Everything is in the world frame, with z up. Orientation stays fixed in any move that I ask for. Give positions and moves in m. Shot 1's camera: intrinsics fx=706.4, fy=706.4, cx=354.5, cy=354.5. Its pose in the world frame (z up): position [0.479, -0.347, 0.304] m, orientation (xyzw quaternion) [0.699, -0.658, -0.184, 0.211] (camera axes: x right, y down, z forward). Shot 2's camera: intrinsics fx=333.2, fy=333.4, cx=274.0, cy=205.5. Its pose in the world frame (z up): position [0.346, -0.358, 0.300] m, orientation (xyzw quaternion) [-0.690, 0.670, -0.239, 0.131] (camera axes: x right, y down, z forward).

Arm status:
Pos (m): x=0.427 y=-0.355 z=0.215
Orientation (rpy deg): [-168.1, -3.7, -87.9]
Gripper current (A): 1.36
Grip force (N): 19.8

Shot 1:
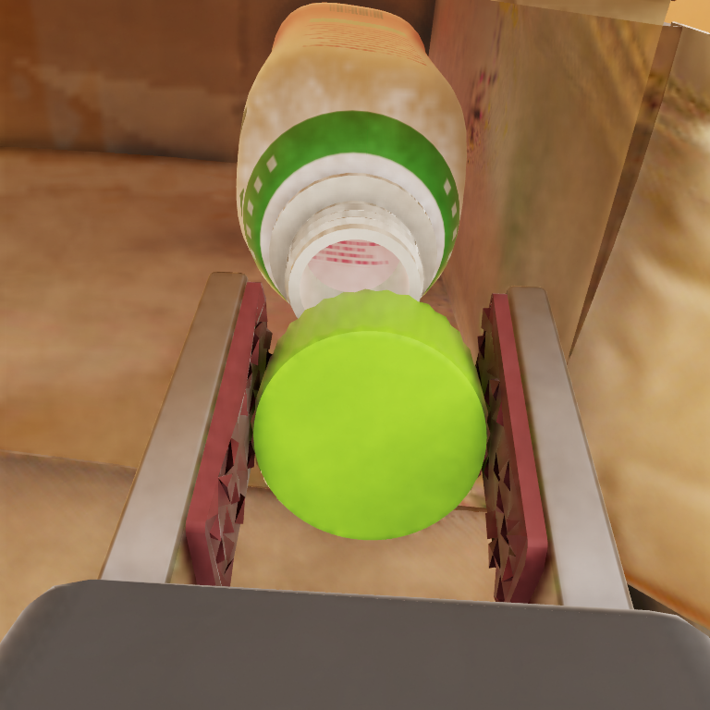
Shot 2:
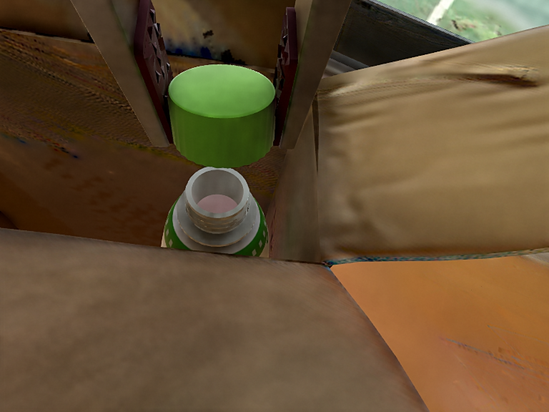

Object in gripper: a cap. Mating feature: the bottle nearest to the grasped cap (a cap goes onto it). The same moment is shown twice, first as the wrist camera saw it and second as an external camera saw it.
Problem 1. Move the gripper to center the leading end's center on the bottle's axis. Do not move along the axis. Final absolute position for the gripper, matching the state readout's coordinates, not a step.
x=0.427 y=-0.353 z=0.215
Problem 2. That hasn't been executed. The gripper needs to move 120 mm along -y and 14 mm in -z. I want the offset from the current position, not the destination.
x=0.000 y=-0.120 z=-0.014
